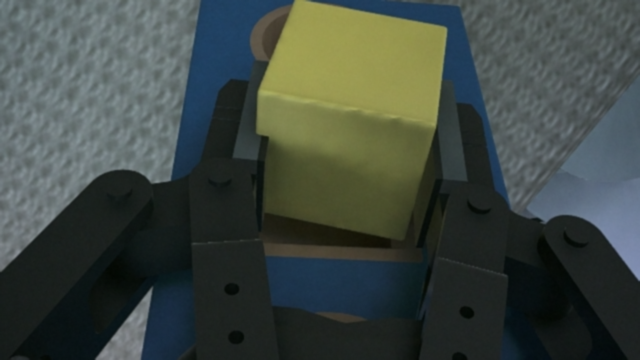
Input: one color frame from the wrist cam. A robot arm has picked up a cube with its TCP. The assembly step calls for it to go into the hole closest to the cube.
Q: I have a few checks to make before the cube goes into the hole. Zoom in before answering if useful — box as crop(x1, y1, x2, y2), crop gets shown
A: crop(200, 10, 520, 330)
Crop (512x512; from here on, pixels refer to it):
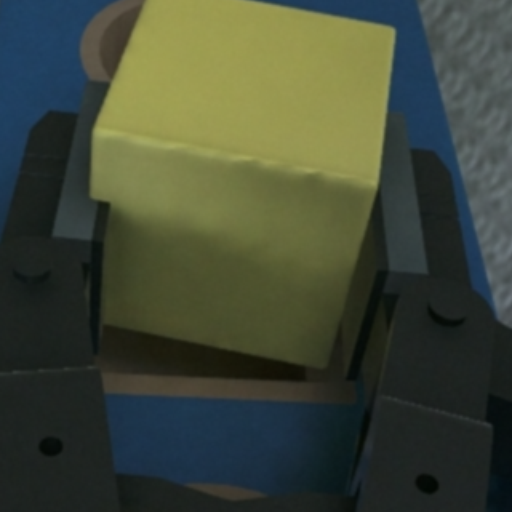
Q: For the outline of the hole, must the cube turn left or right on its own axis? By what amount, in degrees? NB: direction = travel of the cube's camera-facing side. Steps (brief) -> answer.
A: Across its leading end, its midline runs from [112, 239] to [338, 285]
Matched to the hole, that would run from [108, 255] to [338, 267]
So it's rolled about 12° left
Answer: 12° right
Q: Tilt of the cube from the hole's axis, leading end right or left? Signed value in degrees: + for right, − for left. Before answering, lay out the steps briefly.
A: Leading end at [224, 261]
30 mm back along its center line: [249, 109]
If it were straight, that would be at [250, 113]
The difference has a component of 1.5 px left
At about 7.28 px/mm, that's 1.5 / 7.28 = 0.2 mm
Its back end leans asin(0.2 / 30) = 0° that way
Answer: 0
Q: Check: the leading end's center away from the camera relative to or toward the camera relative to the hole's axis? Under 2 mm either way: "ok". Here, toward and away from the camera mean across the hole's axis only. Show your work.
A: Leading end at [224, 261], hole at [202, 282]
Gap along the axis ≈ 2.6 mm
Pushed straight in, it lands at [222, 273]
Its miss has a component of 12.9 px away from the camera
Scale that way ≈ 4.69 px/mm
Offset = 12.9 / 4.69 = 2.8 mm
Answer: Away
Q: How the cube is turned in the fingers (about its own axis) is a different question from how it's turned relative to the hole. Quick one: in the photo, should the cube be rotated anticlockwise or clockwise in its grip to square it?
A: It should be rotated anticlockwise in its grip.
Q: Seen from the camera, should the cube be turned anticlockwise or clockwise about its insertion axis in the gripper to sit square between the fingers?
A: Anticlockwise
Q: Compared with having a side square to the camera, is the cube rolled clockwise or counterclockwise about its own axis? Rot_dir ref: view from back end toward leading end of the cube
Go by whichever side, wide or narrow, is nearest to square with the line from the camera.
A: Clockwise
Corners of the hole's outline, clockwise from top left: [89, 193], [309, 206], [330, 383], [78, 371]
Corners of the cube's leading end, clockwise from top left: [137, 166], [349, 208], [326, 372], [83, 322]
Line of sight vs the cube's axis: 45°
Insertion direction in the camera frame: [-0.10, 0.67, 0.74]
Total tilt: 2°
